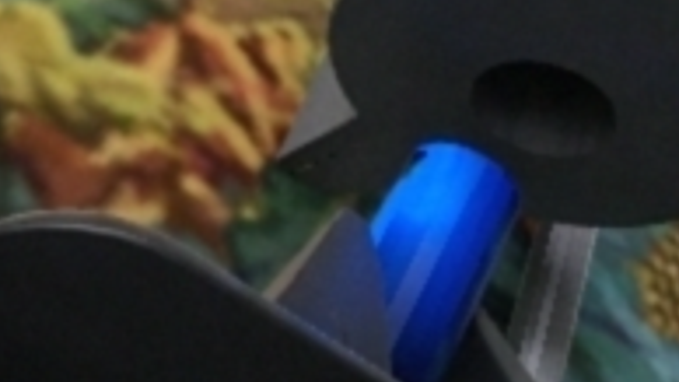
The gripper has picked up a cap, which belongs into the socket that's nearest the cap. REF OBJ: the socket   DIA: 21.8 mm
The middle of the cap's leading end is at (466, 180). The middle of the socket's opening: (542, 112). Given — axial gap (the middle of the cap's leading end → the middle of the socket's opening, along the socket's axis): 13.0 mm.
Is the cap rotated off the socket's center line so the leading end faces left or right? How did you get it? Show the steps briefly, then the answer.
Leading end at (466, 180)
20 mm back along its center line: (406, 300)
If it were straight, that would be at (425, 306)
The difference has a component of 20.3 px left
At about 7.58 px/mm, that's 20.3 / 7.58 = 2.7 mm
Its rear end leans asin(2.7 / 20) = 8° that way, so its leading end points right
Answer: Right
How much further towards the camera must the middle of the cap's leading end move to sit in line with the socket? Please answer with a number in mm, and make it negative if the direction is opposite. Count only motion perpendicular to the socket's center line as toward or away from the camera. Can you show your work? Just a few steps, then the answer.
Leading end at (466, 180), socket at (542, 112)
Gap along the axis ≈ 13.0 mm
Pushed straight in, it lands at (490, 108)
Its miss has a component of 11.5 px farther from the camera
Scale that way ≈ 3.99 px/mm
Offset = 11.5 / 3.99 = 2.9 mm
Answer: 2.9
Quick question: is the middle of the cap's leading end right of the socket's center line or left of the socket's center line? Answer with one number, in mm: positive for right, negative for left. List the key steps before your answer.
Leading end at (466, 180), socket at (542, 112)
Gap along the axis ≈ 13.0 mm
Pushed straight in, it lands at (490, 108)
Its miss has a component of 50.6 px left
Scale that way ≈ 6.78 px/mm
Offset = 50.6 / 6.78 = 7.5 mm
Answer: -7.5
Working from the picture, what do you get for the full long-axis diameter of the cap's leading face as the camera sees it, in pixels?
122
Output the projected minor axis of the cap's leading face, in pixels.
58
